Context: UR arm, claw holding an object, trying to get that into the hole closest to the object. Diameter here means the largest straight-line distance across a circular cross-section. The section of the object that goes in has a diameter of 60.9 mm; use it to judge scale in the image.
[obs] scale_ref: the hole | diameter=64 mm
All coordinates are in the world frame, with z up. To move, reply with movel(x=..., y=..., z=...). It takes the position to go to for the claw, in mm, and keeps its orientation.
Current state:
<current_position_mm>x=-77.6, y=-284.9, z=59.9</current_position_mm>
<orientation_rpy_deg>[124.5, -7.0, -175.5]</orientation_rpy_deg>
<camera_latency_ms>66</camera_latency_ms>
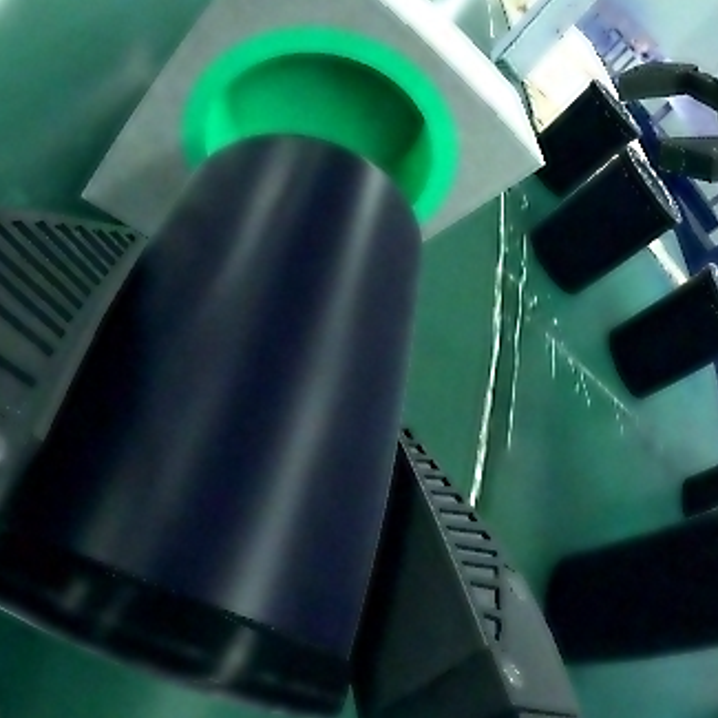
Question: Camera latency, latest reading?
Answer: 66 ms
